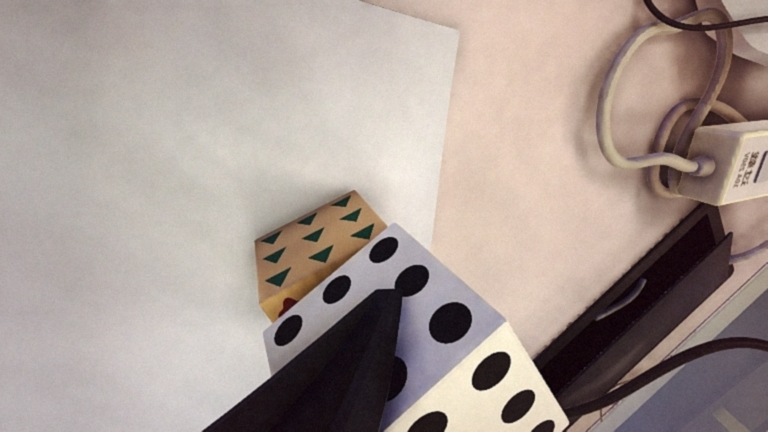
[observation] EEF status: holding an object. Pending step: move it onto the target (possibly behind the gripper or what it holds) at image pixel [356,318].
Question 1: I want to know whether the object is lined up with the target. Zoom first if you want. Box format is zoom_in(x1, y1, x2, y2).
zoom_in(140, 82, 490, 432)
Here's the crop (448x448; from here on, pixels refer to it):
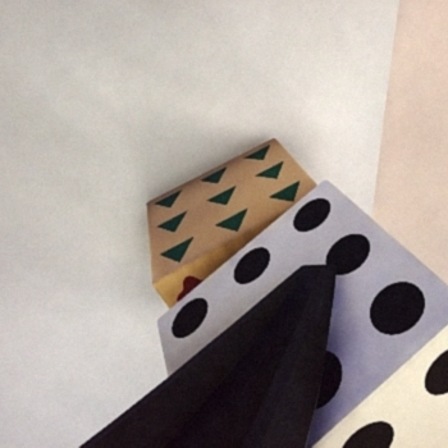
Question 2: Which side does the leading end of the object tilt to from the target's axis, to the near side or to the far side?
Near side
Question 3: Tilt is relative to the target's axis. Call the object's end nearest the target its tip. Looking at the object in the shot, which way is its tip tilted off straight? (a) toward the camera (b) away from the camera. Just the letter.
a
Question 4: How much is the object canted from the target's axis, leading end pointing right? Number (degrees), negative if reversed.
-4
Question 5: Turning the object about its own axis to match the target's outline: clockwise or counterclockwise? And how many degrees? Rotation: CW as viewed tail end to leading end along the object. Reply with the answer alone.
12° clockwise
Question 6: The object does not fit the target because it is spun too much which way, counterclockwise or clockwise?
counterclockwise
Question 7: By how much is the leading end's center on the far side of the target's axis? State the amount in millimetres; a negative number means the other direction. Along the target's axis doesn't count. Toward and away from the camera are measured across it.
-7
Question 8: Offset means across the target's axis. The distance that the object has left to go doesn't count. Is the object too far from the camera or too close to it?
Too close to the camera, by 7 mm.
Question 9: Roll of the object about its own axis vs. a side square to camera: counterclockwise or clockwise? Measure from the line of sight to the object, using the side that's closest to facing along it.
Counterclockwise
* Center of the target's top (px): (277, 303)
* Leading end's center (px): (298, 304)
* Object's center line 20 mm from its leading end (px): (327, 350)
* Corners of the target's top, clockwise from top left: (150, 284), (325, 191), (378, 317), (235, 402)
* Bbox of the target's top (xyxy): [150, 191, 378, 402]
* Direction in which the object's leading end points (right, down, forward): [-0.40, -0.36, 0.84]
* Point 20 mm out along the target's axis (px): (296, 344)
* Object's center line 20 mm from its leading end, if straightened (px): (321, 351)
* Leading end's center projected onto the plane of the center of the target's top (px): (284, 278)
